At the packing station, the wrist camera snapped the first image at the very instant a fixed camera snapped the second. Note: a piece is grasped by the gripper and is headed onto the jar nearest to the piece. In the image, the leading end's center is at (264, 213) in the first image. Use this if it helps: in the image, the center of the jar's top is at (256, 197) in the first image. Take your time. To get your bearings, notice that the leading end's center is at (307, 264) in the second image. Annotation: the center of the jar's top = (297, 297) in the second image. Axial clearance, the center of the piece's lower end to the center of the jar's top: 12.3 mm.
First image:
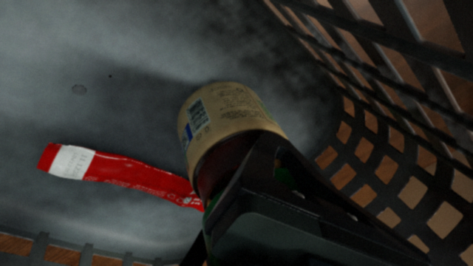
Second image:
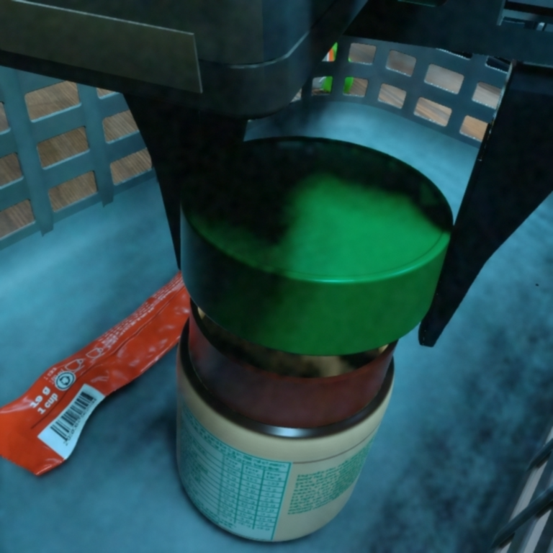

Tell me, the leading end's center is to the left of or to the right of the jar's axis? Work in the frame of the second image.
right

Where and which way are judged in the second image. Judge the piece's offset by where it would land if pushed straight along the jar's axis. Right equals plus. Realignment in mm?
-1.0 mm

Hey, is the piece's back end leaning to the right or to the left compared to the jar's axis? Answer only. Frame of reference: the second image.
left

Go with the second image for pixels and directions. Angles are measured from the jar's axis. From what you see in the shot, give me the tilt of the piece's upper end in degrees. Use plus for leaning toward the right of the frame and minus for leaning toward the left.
-2°

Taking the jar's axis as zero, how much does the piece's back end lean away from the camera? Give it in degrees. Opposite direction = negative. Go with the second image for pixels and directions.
+2

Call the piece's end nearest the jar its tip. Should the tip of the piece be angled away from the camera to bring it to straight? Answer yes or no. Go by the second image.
yes
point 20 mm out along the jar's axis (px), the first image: (269, 226)
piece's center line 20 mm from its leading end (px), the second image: (316, 198)
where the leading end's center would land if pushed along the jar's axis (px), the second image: (301, 297)
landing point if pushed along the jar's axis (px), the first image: (256, 196)

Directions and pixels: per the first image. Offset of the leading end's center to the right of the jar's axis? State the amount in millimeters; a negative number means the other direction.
+0.4
